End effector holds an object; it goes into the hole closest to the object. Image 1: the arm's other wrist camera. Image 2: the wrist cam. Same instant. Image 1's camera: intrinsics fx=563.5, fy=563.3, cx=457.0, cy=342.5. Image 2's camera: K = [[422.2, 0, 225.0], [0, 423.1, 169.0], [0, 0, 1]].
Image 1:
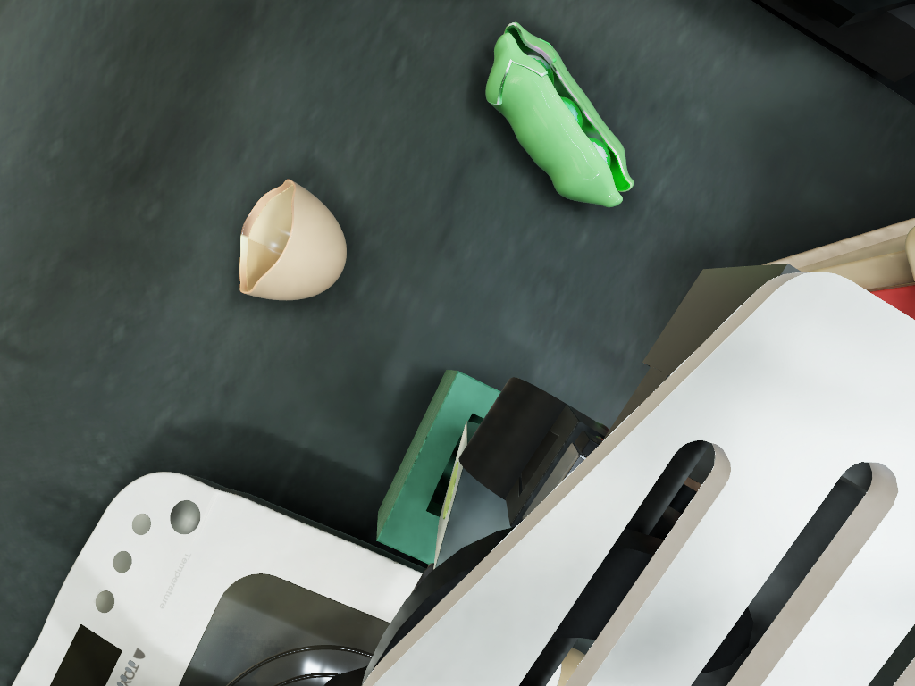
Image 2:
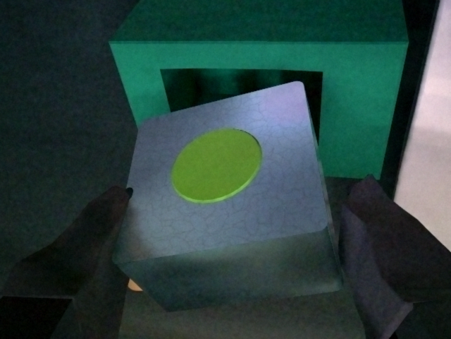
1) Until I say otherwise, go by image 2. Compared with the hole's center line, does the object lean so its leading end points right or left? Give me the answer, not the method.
left
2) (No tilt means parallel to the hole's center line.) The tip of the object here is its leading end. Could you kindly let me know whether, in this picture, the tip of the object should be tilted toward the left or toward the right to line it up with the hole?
The tip should be tilted toward the right.
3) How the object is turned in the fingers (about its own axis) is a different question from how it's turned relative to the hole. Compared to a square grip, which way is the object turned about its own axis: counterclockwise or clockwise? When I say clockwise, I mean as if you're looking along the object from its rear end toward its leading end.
counterclockwise
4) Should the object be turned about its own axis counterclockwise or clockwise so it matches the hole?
clockwise
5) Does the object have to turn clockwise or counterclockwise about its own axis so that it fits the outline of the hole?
clockwise
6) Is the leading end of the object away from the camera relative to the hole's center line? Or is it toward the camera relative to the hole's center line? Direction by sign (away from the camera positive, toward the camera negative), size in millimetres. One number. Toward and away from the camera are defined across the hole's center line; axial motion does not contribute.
0.2
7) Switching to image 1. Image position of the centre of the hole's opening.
(477,474)
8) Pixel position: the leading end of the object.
(482,478)
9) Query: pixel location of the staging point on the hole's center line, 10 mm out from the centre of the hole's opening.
(481,480)
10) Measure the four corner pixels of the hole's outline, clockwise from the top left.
(471,412), (527,439), (482,536), (424,510)
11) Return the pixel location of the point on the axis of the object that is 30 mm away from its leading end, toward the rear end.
(485,513)
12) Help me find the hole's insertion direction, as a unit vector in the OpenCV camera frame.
[-0.13, 0.04, 0.99]
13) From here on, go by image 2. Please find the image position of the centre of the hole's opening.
(241,109)
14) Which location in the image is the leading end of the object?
(232,134)
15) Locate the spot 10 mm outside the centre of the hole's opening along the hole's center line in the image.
(234,135)
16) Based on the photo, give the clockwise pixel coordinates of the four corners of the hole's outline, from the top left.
(159,67), (323,70), (318,147), (177,139)
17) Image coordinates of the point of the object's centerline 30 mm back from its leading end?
(232,243)
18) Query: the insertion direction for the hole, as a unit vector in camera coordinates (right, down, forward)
[0.20, -0.71, 0.67]
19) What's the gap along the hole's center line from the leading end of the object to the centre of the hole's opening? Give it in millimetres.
9.7 mm
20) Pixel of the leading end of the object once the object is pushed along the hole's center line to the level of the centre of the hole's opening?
(239,108)
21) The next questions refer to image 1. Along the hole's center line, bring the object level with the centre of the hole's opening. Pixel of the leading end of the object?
(477,473)
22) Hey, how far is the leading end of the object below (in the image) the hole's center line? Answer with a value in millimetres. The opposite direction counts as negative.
-0.5
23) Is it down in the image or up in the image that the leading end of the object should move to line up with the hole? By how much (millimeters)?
down, 0.5 mm
